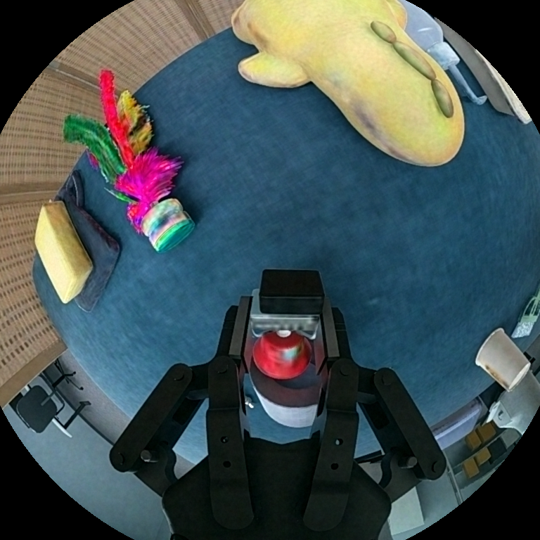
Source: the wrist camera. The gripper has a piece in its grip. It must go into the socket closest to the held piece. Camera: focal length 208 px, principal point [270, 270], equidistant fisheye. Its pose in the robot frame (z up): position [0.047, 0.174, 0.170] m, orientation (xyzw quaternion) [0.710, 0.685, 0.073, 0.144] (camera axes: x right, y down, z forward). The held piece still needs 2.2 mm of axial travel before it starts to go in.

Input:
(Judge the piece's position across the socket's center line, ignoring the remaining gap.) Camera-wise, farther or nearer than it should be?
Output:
Farther
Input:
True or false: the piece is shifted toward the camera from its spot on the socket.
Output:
False
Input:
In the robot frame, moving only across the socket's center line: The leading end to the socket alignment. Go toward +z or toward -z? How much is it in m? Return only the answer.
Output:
0.005 m +z
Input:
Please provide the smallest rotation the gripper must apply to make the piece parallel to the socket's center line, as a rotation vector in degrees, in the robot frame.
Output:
[2, 0, 7]
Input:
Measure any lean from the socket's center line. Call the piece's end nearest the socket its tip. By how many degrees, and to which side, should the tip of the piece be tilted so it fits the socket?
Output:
7° to the right
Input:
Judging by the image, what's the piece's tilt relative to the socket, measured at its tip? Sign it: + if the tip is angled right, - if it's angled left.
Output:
-7°
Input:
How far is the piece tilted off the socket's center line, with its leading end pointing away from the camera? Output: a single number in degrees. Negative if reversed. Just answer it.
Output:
1
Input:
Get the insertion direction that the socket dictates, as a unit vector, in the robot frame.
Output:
[0.96, 0.06, -0.27]
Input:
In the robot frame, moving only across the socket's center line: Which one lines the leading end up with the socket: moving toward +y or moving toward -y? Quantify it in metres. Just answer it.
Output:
0.010 m +y
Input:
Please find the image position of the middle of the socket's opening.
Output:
[297, 362]
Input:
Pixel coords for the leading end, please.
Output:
[282, 355]
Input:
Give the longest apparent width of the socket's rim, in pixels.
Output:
60
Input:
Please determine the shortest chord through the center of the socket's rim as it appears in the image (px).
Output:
49
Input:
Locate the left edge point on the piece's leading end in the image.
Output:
[253, 356]
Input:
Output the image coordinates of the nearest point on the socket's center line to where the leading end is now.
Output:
[297, 361]
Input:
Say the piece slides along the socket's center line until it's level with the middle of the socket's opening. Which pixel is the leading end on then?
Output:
[282, 356]
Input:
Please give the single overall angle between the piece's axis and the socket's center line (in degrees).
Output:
7
